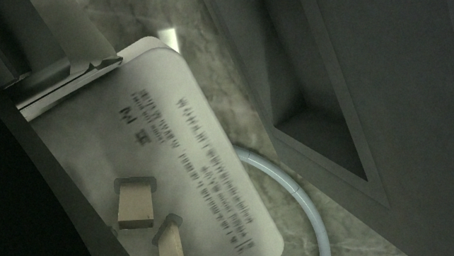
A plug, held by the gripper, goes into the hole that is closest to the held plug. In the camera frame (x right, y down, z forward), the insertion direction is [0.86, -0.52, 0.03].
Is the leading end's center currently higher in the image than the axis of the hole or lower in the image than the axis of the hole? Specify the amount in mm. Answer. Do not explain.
4.0 mm lower

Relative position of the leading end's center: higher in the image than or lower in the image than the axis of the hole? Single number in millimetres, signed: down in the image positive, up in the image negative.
4.0

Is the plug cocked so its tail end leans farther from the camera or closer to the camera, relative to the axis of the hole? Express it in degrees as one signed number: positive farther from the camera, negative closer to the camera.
4

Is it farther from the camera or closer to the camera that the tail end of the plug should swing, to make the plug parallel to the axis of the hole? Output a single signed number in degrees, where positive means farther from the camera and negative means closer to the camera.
-4

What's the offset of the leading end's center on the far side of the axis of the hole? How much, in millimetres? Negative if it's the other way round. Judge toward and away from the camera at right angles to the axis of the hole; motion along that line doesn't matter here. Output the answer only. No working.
-7.3

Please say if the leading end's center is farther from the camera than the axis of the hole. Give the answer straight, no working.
No
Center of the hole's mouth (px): (277, 70)
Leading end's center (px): (213, 124)
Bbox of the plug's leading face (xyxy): [158, 34, 289, 247]
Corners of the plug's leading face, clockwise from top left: (158, 34), (178, 45), (289, 247), (231, 164)
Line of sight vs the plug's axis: 87°
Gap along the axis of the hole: 26.8 mm
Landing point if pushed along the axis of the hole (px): (291, 77)
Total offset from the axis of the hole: 8.3 mm
